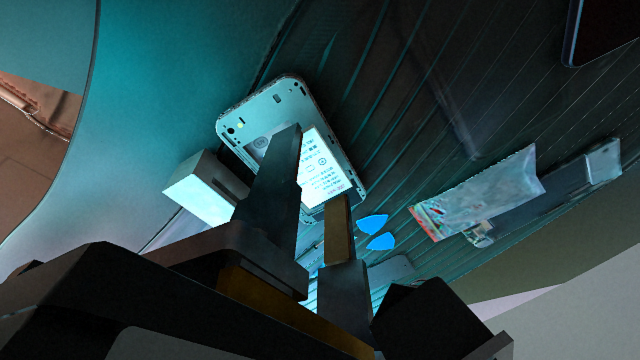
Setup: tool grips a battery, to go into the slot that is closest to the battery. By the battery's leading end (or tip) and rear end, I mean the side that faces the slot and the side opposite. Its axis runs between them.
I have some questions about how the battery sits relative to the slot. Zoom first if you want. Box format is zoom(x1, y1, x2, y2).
zoom(160, 80, 380, 300)
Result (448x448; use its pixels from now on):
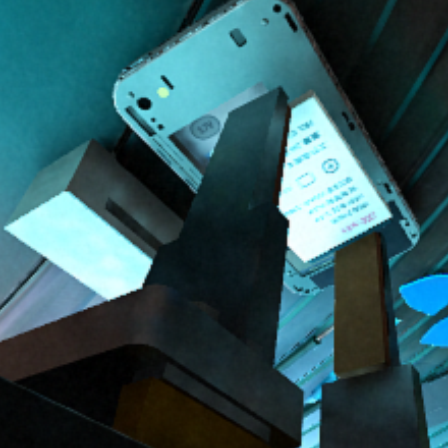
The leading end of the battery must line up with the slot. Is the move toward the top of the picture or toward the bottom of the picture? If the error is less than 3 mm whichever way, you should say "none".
up
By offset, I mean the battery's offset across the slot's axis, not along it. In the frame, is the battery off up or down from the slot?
down
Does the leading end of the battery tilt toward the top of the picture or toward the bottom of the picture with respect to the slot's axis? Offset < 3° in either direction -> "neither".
neither
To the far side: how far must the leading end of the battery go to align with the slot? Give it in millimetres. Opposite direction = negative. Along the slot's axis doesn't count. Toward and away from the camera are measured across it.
6.4
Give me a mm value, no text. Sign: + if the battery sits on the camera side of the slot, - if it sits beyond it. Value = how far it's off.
6.4
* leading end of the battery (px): (263, 214)
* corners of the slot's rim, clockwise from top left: (108, 196), (214, 287), (213, 299), (104, 208)
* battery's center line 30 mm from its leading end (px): (348, 166)
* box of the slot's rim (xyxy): [104, 196, 214, 299]
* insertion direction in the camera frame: [-0.87, 0.45, 0.21]
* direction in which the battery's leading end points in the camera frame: [-0.86, 0.47, 0.21]
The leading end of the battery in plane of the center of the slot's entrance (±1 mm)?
no
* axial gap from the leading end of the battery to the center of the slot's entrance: 39.2 mm
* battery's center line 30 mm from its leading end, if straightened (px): (349, 168)
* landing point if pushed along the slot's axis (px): (161, 267)
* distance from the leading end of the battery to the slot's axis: 7.5 mm
